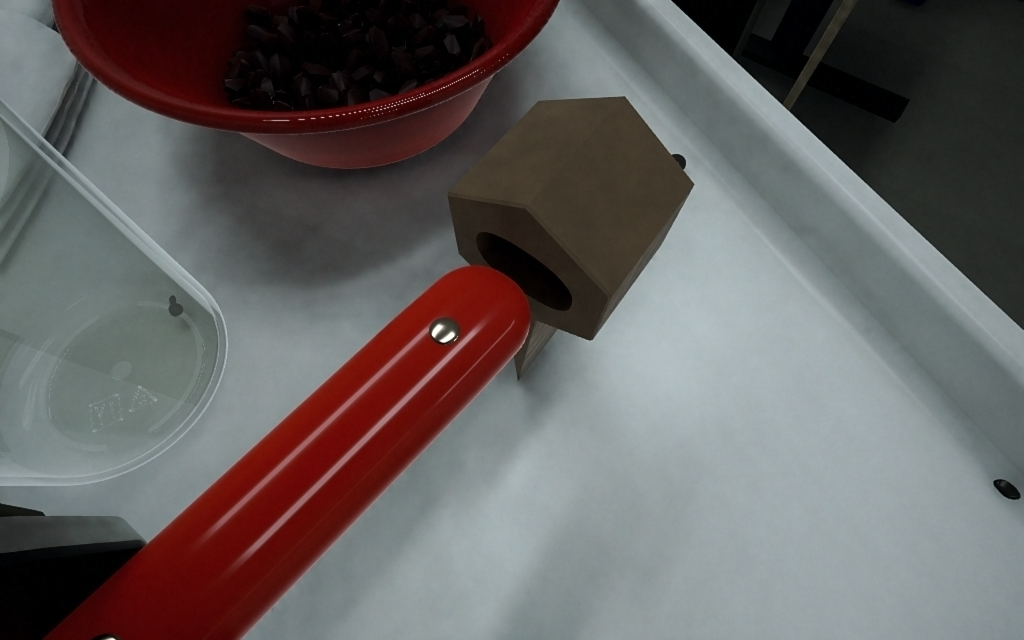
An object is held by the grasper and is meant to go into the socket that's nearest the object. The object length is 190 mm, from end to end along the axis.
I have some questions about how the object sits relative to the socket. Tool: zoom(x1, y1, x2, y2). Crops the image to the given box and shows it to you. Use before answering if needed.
zoom(200, 160, 640, 600)
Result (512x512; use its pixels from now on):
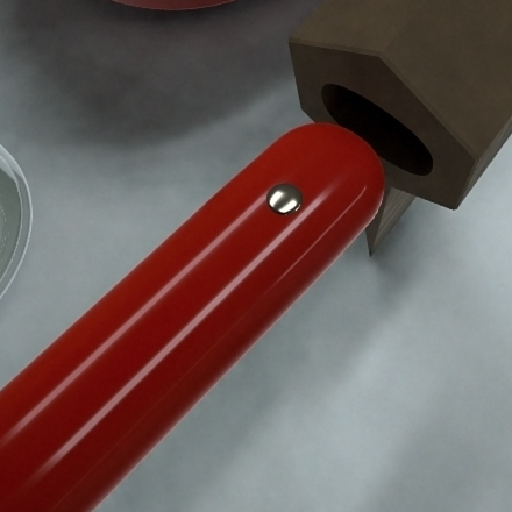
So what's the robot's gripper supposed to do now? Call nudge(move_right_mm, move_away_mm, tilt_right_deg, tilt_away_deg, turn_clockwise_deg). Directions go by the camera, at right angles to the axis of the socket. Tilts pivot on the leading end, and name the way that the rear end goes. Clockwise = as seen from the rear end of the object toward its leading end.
nudge(0.3, 1.6, 5, 9, 0)
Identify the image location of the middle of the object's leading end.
(360, 145)
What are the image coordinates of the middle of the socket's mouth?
(375, 130)
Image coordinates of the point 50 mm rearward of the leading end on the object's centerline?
(66, 429)
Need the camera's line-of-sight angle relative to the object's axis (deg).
59.5 degrees
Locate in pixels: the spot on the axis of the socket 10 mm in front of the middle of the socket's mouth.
(335, 178)
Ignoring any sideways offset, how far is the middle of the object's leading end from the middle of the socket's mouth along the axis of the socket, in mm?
4.0 mm
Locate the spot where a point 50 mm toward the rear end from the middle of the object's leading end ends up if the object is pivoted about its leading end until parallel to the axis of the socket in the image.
(108, 444)
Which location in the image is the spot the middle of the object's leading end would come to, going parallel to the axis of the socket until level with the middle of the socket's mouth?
(376, 126)
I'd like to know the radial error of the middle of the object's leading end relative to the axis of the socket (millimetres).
1.7 mm
